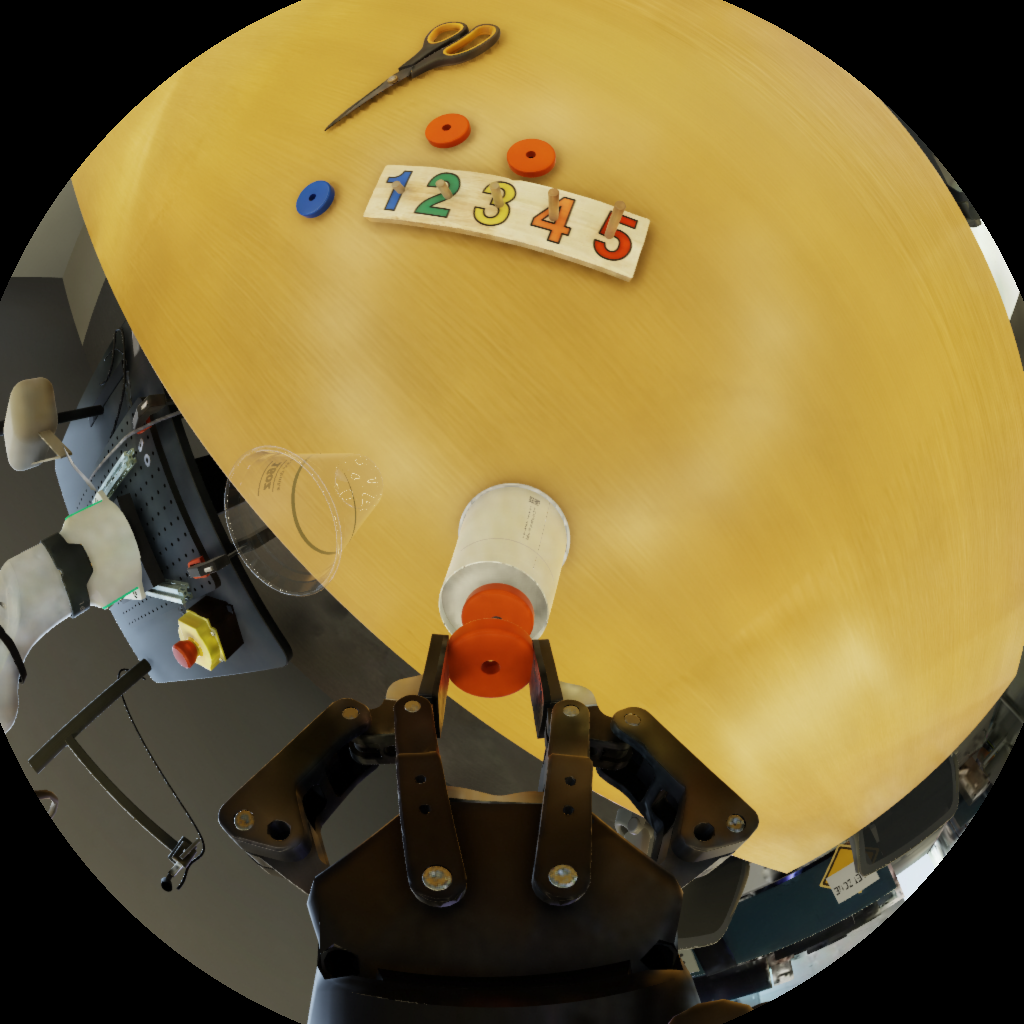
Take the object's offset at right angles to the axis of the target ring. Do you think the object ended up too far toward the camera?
Yes
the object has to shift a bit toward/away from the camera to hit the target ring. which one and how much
away, 8.1 mm
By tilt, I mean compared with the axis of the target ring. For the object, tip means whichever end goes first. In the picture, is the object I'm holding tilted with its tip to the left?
Yes
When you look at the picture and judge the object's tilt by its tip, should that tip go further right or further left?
The tip should go further right.
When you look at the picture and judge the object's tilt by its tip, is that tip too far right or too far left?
The tip is too far left.
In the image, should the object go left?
Yes
